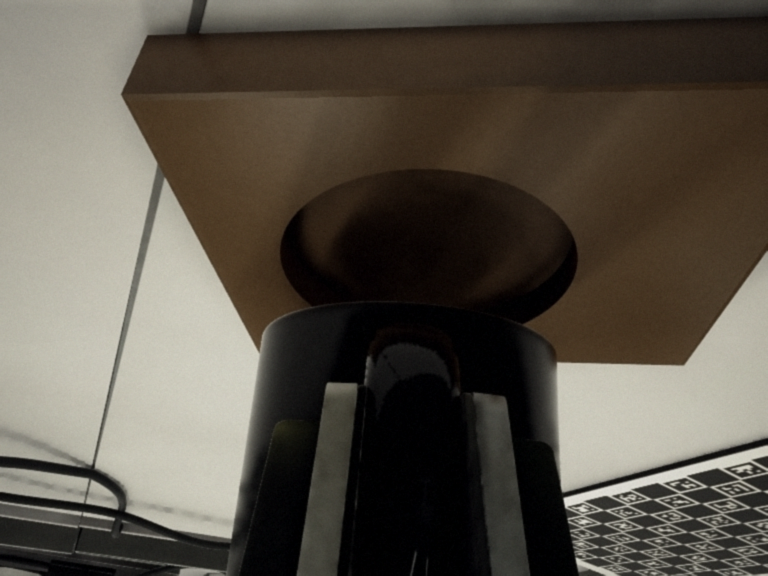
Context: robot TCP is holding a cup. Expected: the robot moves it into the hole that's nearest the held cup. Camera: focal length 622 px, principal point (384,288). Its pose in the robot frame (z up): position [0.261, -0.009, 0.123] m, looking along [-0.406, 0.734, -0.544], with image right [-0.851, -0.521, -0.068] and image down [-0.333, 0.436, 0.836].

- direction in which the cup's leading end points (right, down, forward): [0.07, -0.93, 0.36]
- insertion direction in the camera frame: [0.07, -0.84, 0.54]
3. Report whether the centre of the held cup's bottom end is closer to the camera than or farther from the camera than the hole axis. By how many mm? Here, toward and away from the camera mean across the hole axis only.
farther, 11.3 mm
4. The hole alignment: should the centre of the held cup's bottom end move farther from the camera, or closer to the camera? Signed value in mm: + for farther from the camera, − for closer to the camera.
-11.3
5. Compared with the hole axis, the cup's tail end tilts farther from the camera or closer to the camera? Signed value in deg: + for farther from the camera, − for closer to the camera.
11.8
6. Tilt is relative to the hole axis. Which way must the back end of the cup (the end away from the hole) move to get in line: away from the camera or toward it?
Toward it
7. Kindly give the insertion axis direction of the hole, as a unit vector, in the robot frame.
[0.00, 0.00, -1.00]
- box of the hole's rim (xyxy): [280, 168, 577, 341]
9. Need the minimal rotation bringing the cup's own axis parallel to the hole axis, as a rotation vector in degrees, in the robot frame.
[10, 6, 0]
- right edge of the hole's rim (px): (573,278)
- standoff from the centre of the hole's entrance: 19.2 mm
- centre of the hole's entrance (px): (426,272)
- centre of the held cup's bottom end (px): (407,349)
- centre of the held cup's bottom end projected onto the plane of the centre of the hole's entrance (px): (410,292)
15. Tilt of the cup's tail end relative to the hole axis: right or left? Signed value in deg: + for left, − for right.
0.7
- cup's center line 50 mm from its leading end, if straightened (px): (398,533)
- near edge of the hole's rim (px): (432,169)
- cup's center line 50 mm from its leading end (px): (395,537)
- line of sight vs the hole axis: 55.3 degrees
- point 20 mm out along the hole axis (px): (423,333)
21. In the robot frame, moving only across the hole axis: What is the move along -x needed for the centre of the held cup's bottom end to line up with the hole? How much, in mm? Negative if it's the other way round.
-2.6
